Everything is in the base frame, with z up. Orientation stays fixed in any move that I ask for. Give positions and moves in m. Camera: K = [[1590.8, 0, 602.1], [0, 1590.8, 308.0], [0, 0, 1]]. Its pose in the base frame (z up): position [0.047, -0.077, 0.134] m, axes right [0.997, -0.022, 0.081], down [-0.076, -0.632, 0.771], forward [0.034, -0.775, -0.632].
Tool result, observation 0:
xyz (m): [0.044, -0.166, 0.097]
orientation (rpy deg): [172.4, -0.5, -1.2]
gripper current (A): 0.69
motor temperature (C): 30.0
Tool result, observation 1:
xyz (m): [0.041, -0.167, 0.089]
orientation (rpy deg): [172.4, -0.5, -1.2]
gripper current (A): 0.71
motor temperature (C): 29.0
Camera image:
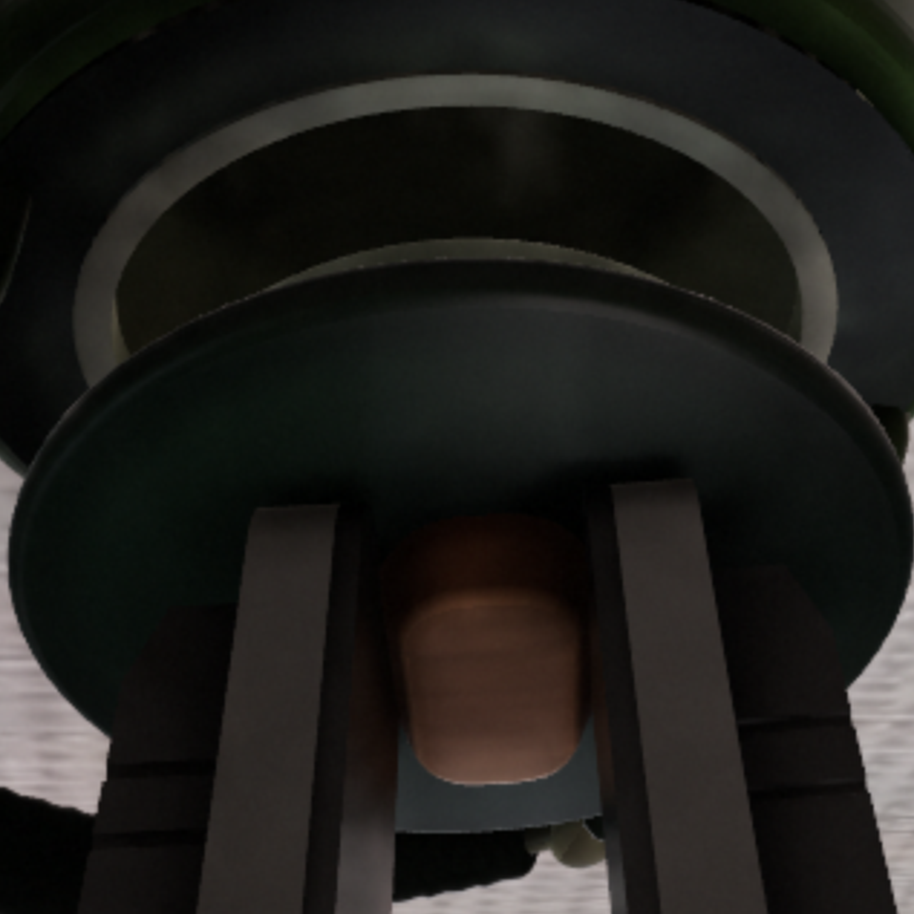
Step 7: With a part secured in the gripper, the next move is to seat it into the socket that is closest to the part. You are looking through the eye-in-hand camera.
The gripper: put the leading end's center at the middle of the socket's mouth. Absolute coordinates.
[0.041, -0.167, 0.078]

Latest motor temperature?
29.0 C

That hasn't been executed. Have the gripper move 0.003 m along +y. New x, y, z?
[0.041, -0.164, 0.089]
